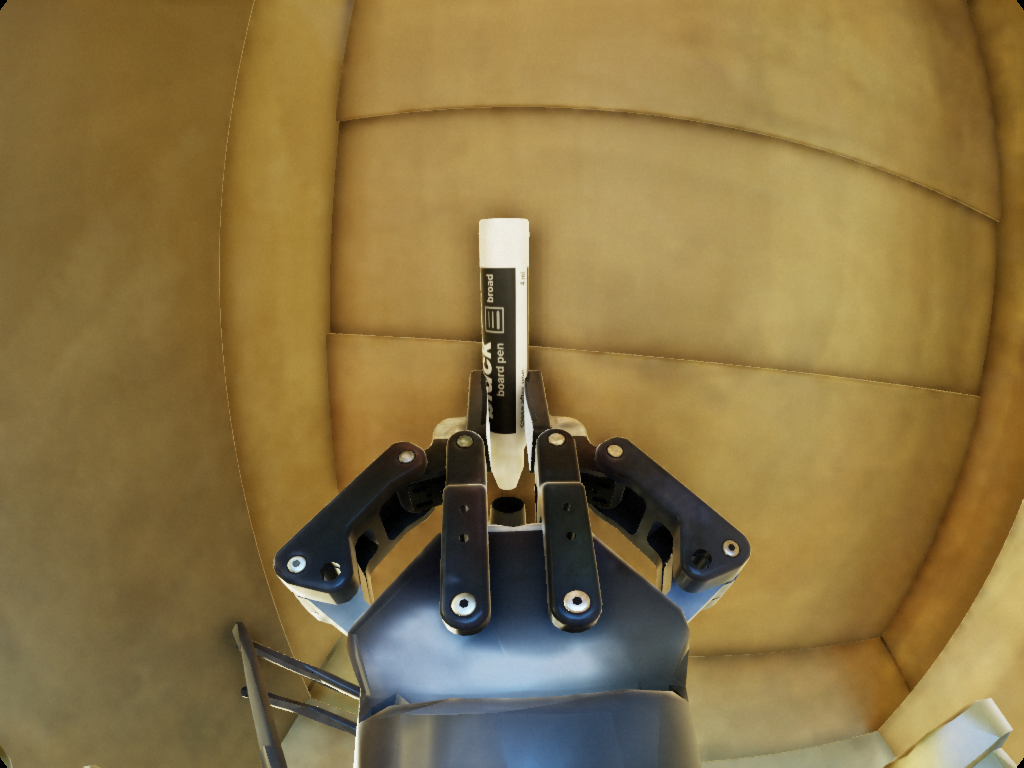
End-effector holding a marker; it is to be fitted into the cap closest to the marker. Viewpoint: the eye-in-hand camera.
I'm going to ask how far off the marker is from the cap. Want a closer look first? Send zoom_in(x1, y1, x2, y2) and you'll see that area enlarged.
zoom_in(410, 370, 620, 580)
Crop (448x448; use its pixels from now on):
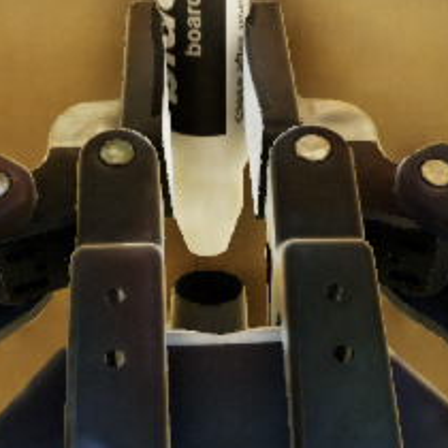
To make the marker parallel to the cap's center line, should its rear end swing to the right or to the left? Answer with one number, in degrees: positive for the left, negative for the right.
-1
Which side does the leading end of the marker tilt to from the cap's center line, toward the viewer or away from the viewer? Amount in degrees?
away, 3°
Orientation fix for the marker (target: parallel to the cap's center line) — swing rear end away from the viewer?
yes
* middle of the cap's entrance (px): [208, 288]
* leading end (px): [207, 245]
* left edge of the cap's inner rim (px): [173, 287]
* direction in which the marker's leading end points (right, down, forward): [0.01, 0.95, 0.31]
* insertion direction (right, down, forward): [-0.01, 0.97, 0.26]
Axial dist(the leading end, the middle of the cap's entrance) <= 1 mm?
no
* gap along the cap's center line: 11.4 mm
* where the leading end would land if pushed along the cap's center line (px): [207, 292]
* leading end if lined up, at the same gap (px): [208, 241]
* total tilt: 3°
